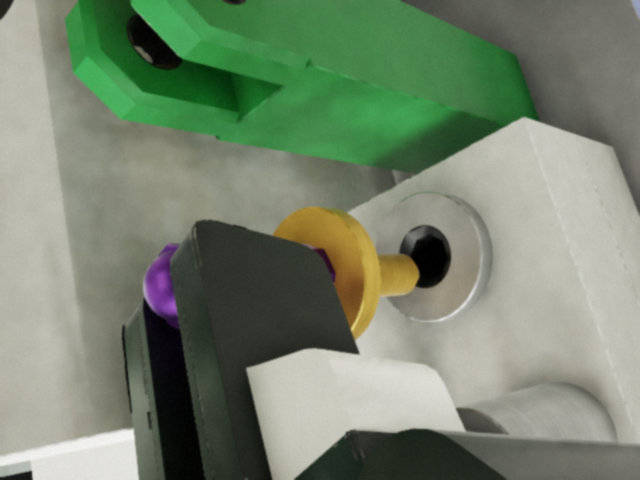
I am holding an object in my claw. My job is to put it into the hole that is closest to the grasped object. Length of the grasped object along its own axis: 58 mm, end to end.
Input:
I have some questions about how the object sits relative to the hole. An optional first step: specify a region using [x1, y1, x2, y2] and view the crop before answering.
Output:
[300, 180, 470, 350]
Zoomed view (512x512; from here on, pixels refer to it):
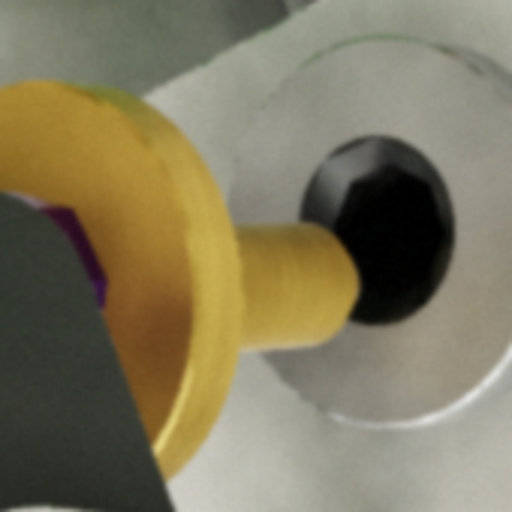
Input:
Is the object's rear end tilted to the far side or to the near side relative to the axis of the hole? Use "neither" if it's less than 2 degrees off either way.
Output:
neither
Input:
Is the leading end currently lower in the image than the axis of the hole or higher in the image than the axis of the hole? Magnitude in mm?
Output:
3.4 mm lower
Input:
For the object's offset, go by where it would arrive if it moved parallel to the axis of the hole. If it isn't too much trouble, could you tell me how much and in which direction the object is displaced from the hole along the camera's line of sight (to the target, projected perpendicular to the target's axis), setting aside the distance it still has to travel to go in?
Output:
1.1 mm away from the camera
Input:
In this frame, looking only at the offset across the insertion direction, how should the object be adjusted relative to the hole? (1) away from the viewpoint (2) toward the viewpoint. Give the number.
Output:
2
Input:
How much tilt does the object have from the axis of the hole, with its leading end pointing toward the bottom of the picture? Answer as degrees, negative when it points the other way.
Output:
-1
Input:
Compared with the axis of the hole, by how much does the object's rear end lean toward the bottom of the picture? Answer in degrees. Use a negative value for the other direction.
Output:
1
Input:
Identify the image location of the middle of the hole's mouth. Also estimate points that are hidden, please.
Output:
(374, 230)
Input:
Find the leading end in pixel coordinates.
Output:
(330, 282)
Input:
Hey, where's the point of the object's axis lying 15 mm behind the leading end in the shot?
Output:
(181, 290)
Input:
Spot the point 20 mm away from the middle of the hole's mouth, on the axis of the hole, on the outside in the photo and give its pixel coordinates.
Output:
(174, 225)
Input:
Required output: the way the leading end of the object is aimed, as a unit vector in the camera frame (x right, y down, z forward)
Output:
[0.69, 0.01, 0.72]
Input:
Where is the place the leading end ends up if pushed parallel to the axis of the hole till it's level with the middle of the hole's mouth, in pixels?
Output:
(360, 282)
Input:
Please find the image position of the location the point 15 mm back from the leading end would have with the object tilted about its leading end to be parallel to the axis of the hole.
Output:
(178, 283)
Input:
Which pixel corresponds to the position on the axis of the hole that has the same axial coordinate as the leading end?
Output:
(343, 229)
